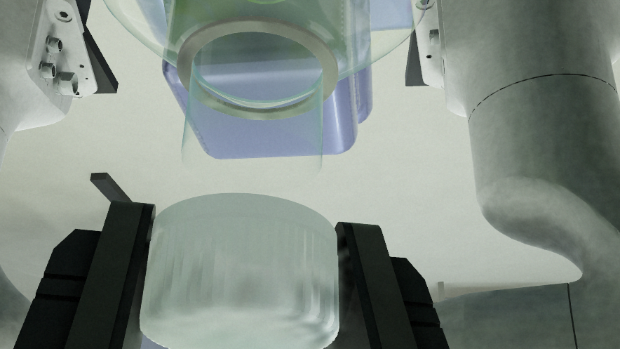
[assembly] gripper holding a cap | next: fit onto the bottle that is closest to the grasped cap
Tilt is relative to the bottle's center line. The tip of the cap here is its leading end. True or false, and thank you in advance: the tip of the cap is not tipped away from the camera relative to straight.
False

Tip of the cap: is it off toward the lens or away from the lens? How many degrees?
Away from the lens, 4°

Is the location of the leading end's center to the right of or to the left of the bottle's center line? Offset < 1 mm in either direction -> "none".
none

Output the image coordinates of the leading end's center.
[244, 237]

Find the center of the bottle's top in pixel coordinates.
[257, 76]

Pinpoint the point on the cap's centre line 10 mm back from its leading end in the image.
[241, 292]

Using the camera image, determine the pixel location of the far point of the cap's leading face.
[242, 272]

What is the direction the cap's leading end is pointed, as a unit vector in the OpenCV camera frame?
[0.02, -0.87, 0.49]

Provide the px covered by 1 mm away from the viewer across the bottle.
3.1

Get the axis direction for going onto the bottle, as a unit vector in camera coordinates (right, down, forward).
[0.04, -0.90, 0.43]

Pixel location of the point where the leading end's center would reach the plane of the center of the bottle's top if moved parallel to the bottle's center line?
[256, 76]

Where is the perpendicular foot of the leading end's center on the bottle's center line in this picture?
[246, 237]

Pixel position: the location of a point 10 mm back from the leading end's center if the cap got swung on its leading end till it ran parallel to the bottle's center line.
[240, 293]
